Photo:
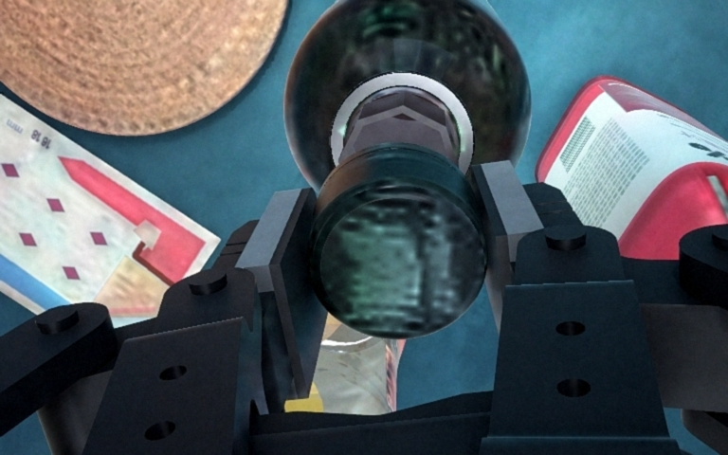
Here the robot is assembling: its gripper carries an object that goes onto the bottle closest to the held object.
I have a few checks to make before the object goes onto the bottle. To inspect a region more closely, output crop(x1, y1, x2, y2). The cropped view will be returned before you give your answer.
crop(260, 60, 560, 360)
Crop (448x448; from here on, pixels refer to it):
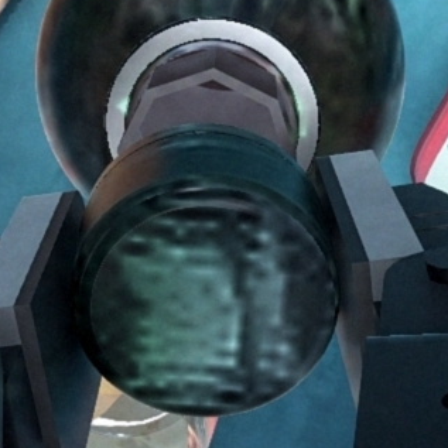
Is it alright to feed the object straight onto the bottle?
No. Tilt the object's tail end 3° left and 4° toward the camera, pivoting on its leading end. Move the object 4.6 mm toward the camera. Then push it straight on.
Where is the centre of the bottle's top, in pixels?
[206, 157]
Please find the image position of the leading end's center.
[203, 237]
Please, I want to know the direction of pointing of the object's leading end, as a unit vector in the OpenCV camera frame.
[0.03, -0.43, 0.90]
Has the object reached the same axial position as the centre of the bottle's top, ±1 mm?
no
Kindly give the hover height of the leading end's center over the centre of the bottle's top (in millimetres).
17.9 mm
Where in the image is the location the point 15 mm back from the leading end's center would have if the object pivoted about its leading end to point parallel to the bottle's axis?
[197, 284]
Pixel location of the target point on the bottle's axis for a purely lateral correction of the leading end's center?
[200, 199]
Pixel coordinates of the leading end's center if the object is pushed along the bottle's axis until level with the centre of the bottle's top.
[208, 191]
